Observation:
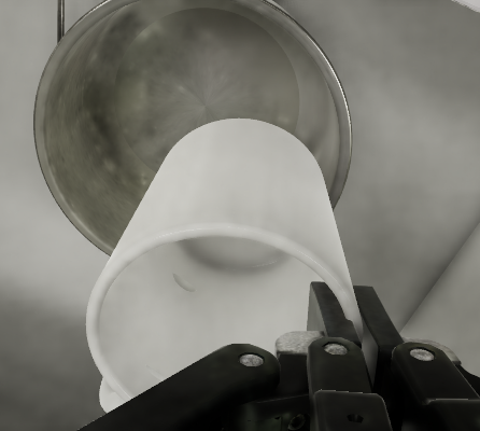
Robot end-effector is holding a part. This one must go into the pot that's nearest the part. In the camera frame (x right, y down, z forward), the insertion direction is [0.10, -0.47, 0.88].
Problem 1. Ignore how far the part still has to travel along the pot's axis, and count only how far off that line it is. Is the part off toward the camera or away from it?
away
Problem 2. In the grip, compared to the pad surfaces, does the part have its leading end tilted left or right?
right
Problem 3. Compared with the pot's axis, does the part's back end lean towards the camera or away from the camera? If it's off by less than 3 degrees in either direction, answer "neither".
neither
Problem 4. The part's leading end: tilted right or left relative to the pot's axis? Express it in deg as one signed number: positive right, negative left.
0
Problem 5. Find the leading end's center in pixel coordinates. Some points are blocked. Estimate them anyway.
(240, 198)
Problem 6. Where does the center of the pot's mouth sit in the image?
(189, 151)
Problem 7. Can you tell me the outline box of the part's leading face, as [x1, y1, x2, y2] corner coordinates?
[157, 117, 326, 269]
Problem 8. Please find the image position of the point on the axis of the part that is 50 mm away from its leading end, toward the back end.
(230, 272)
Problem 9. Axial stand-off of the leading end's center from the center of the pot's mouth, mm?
4.3 mm
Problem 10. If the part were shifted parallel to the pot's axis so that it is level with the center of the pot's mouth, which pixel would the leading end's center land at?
(240, 193)
